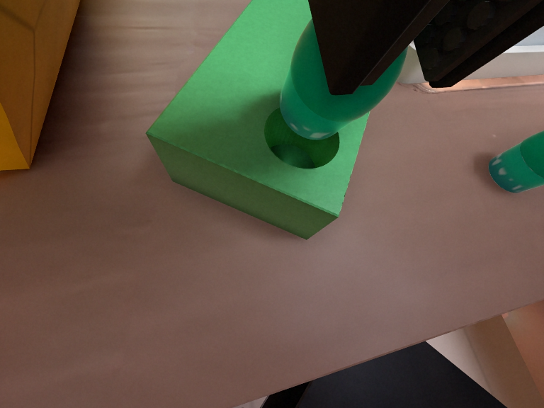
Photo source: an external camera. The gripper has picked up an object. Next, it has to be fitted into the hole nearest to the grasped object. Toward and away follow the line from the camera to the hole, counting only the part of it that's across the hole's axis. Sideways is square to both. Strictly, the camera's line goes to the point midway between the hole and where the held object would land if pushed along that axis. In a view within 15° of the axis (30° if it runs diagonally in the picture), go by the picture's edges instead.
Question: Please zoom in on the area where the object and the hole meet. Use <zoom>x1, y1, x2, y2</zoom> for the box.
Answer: <zoom>200, 10, 380, 190</zoom>
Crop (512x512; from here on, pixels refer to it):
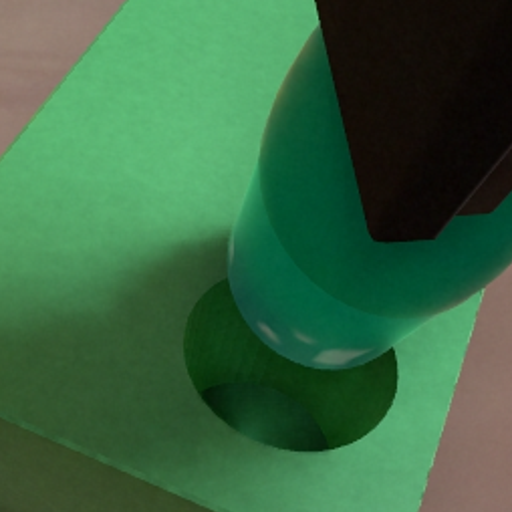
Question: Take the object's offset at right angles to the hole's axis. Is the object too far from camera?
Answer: Yes
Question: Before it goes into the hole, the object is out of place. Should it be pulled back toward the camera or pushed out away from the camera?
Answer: Pulled back
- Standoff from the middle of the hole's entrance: 0.0043 m
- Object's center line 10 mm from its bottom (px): (357, 228)
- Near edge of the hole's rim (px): (255, 441)
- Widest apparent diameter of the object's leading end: 201 px
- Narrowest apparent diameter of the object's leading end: 178 px
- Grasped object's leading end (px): (321, 275)
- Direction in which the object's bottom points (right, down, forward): [-0.20, 0.07, 0.98]
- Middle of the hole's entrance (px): (292, 354)
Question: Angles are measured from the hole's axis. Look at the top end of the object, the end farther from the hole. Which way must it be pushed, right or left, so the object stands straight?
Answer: Left
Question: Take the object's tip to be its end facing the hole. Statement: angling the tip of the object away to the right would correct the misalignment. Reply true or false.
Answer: true
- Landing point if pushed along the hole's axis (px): (311, 300)
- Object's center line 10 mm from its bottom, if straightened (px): (351, 204)
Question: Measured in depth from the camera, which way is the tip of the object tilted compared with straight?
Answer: Away from the camera
